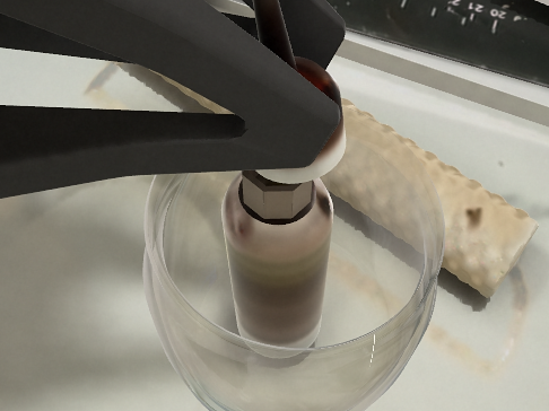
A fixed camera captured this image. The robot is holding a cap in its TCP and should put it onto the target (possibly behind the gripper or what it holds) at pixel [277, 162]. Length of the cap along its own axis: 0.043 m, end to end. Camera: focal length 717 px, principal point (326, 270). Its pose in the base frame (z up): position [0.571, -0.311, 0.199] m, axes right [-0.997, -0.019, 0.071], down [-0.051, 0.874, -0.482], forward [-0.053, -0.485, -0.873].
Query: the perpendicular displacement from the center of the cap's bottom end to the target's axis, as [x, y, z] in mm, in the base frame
[4.0, -0.1, 0.0]
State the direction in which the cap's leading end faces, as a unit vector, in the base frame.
[-0.18, 0.06, -0.98]
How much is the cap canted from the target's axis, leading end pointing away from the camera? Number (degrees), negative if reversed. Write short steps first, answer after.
If it were straight, the cap would be seen about 39° from end-on
It's seen about 43° from end-on
Its back end leans 43 - 39 = 4° away from the camera, so its leading end points toward the camera
Final answer: -4
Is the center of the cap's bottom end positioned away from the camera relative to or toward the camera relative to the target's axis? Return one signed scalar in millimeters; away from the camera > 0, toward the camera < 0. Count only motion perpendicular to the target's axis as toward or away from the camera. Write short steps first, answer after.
Leading end at (297, 148), target at (277, 162)
Gap along the axis ≈ 5.0 mm
Pushed straight on, it lands at (296, 163)
Its miss has a component of 0.5 px toward the camera
Scale that way ≈ 3.82 px/mm
Offset = 0.5 / 3.82 = 0.1 mm
Final answer: -0.1
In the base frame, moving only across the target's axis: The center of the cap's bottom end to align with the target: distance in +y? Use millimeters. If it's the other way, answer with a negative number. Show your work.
Move right ≈ -4.0 mm, along [-1.00, -0.02, 0.00]
Move away from the camera ≈ 0.1 mm, along [0.02, -1.00, 0.00]
y: -4.0 × -0.02 + 0.1 × -1.0 = 0.0 mm
Final answer: 0.0
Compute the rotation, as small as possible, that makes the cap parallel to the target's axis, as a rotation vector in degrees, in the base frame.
[-4, -10, 0]
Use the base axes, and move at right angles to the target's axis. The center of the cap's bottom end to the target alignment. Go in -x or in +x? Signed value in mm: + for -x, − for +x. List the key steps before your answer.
Move right ≈ -4.0 mm, along [-1.00, -0.02, 0.00]
Move away from the camera ≈ 0.1 mm, along [0.02, -1.00, 0.00]
x: -4.0 × -1.0 + 0.1 × 0.02 = 4.0 mm
Final answer: -4.0
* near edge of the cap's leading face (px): (295, 187)
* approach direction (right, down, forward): [-0.07, 0.48, 0.87]
